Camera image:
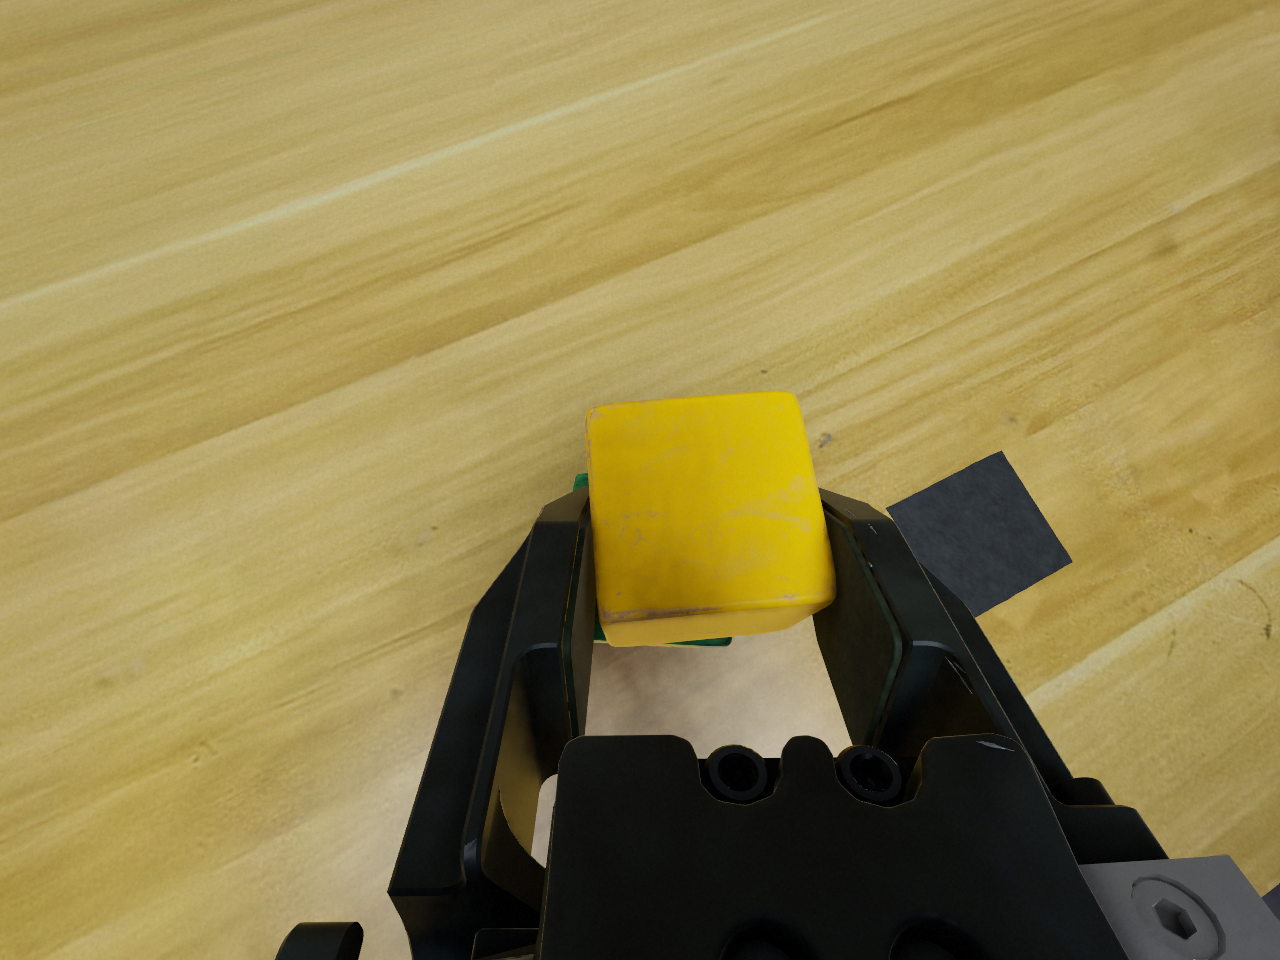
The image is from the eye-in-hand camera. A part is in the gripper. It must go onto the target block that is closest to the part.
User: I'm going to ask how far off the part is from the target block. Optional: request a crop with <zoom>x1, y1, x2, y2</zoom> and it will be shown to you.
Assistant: <zoom>420, 350, 870, 800</zoom>
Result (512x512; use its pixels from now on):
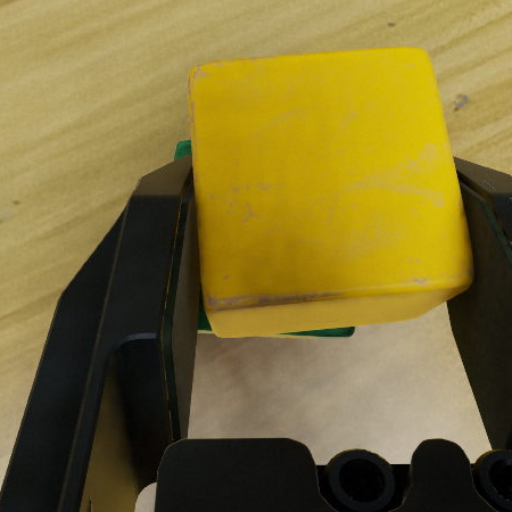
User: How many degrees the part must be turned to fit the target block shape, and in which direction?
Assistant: 8° clockwise
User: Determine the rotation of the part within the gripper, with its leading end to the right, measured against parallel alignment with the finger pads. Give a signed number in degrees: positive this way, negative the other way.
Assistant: -1
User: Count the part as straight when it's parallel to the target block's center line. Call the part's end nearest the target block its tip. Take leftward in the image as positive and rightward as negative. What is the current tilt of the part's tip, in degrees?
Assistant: -3°
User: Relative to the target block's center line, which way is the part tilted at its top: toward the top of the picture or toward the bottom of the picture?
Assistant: Up
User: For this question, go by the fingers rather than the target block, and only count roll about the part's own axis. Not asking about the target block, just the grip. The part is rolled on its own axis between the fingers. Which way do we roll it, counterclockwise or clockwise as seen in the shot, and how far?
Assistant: Clockwise, 5°
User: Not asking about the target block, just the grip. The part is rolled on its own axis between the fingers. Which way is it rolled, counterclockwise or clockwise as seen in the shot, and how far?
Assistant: Counterclockwise, 5°
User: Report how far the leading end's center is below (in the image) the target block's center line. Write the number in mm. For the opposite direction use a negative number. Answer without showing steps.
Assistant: 0
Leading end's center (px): (303, 231)
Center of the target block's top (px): (263, 234)
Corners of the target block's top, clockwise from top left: (174, 135), (359, 147), (358, 339), (158, 328)
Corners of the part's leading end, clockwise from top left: (199, 148), (384, 133), (417, 321), (213, 340)
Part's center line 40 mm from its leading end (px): (325, 165)
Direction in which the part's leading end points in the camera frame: [-0.01, 0.36, 0.93]
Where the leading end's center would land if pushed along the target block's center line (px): (301, 233)
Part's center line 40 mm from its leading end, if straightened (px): (339, 189)
